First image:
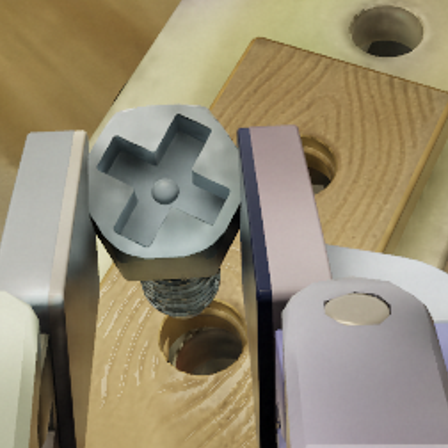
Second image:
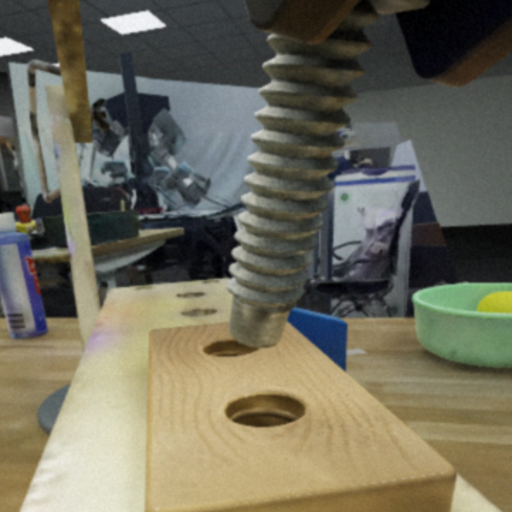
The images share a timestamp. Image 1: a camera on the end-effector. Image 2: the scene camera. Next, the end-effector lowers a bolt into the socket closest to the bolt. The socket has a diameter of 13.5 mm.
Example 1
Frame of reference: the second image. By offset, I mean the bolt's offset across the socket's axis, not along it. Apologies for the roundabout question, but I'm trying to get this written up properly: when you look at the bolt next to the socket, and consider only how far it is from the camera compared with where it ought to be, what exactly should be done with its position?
Move it farther from the camera
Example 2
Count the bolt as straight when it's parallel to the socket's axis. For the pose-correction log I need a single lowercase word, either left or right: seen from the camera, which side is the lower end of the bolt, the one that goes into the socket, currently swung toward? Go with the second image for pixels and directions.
left
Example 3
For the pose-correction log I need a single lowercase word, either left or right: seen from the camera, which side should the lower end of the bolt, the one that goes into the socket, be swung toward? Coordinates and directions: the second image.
right
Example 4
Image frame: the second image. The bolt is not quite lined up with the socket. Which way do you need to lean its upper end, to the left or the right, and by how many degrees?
To the left, 13.1°
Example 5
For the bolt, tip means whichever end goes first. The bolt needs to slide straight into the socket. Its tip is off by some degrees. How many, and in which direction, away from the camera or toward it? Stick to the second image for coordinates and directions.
12.6 degrees, away from the camera.
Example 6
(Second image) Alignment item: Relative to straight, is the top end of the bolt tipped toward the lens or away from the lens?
The top end is tipped 12.6° toward the lens.
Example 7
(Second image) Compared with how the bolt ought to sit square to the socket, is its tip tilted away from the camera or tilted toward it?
Away from the camera
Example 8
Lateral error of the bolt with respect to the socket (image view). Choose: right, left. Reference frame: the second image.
Left
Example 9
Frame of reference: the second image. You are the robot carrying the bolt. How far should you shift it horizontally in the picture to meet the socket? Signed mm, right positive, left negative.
+1.3 mm
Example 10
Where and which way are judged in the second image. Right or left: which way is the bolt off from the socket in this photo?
It's off to the left.
